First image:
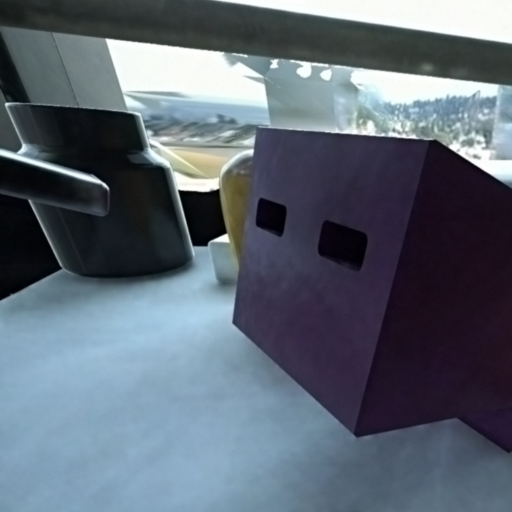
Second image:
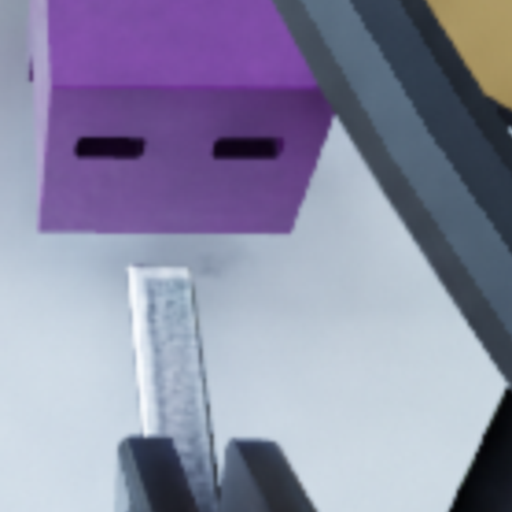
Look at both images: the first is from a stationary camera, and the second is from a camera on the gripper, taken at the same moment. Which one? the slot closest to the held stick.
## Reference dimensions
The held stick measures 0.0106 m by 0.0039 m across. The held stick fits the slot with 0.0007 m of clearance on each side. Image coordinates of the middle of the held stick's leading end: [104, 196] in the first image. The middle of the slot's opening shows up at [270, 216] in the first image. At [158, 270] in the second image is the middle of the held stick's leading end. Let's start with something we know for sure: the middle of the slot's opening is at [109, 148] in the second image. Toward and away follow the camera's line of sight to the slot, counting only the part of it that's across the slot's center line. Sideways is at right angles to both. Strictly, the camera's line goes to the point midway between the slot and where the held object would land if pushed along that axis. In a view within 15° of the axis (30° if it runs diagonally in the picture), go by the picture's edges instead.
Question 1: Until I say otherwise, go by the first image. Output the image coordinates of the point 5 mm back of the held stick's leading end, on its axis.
[48, 182]

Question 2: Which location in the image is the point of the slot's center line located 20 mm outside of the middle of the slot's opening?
[132, 178]

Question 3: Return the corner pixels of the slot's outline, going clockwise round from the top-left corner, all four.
[258, 196], [287, 206], [282, 238], [254, 225]

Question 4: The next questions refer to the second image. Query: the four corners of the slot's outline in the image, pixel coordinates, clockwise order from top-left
[76, 137], [146, 137], [142, 158], [74, 157]

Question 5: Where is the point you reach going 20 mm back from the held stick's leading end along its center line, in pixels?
[169, 374]

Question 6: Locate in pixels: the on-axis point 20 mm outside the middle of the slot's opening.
[116, 240]

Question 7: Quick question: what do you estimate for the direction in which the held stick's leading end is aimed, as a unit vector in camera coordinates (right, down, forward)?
[0.01, -0.82, 0.57]

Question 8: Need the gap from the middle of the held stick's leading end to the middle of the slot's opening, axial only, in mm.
23.9

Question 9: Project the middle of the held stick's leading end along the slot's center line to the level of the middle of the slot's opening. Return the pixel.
[147, 158]

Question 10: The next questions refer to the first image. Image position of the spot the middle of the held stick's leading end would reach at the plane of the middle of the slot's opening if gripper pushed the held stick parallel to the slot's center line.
[284, 239]

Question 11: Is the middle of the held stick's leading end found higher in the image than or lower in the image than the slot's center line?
Lower

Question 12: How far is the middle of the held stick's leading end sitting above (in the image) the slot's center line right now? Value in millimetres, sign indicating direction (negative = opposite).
-3.2

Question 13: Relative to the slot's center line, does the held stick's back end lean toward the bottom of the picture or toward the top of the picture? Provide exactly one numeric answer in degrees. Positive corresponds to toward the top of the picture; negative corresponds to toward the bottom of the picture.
1

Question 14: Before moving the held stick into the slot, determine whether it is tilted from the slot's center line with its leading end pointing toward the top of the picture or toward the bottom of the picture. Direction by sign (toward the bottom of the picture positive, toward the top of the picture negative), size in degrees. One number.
1

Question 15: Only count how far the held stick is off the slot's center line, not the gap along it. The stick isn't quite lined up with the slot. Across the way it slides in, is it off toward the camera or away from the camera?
toward

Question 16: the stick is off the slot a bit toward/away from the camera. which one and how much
toward, 6.7 mm
